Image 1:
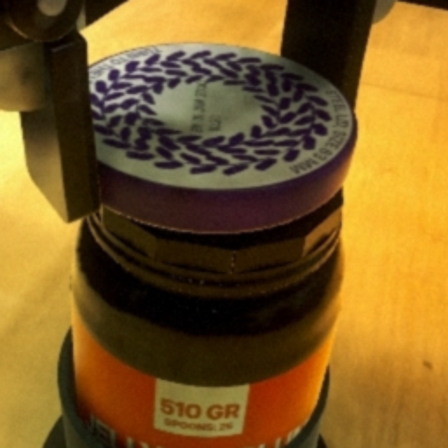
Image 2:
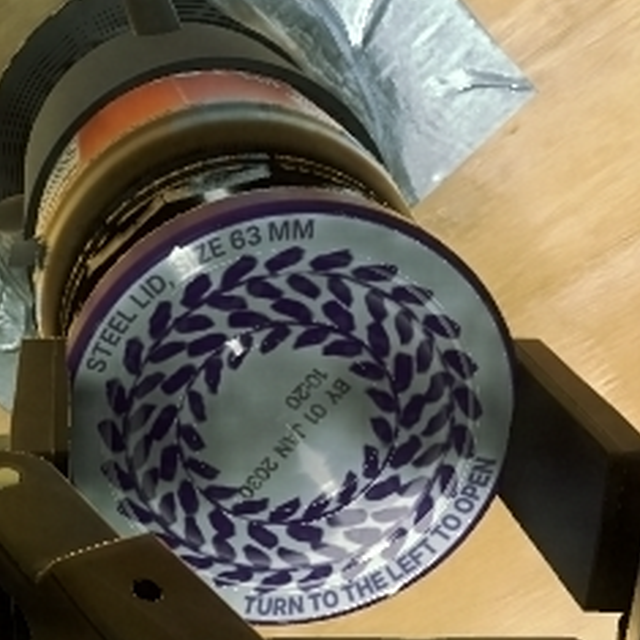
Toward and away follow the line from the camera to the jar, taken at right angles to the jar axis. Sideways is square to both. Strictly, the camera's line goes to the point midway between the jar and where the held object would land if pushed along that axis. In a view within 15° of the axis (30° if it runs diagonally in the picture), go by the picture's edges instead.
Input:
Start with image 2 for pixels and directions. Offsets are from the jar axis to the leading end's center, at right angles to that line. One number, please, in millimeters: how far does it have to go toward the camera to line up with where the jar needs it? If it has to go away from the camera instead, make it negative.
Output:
+4 mm
